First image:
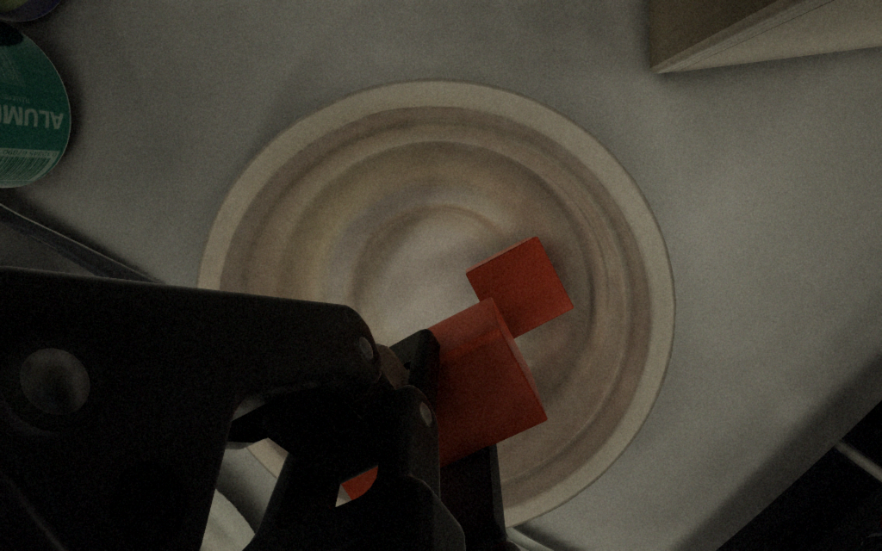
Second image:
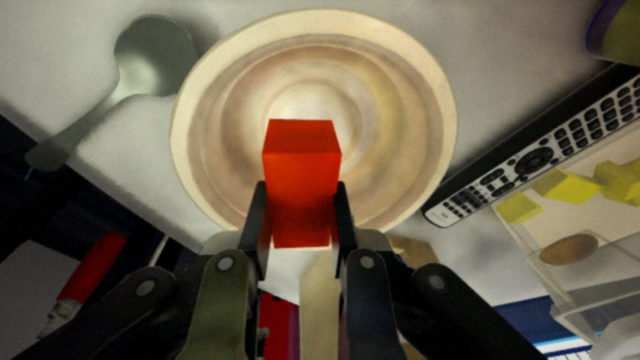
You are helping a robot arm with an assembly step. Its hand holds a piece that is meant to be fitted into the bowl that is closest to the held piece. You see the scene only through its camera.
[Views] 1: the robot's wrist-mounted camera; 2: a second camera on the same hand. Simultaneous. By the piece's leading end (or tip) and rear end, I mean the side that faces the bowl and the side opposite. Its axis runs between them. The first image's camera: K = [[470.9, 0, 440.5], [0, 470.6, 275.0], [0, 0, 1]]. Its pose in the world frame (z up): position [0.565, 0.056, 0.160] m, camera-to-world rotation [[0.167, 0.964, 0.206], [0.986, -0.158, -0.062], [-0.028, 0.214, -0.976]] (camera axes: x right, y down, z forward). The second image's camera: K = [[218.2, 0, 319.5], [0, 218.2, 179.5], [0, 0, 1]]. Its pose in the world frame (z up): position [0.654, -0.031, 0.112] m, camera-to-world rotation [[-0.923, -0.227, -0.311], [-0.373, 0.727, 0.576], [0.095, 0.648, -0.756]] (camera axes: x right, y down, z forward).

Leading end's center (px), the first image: (429, 374)
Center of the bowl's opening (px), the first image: (431, 333)
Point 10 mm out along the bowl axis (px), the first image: (430, 344)
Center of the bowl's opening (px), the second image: (321, 177)
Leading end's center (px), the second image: (301, 170)
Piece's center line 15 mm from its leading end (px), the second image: (301, 188)
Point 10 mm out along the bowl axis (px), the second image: (322, 189)
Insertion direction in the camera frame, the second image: [-0.10, -0.65, 0.76]
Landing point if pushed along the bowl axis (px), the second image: (300, 168)
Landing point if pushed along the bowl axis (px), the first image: (430, 372)

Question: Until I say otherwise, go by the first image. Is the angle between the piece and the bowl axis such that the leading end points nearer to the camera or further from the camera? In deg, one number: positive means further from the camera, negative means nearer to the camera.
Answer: -1

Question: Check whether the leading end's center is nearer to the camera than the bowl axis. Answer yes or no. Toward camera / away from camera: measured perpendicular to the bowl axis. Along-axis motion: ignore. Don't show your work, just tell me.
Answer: No

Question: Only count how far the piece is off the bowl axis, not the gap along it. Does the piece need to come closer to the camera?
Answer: Yes.
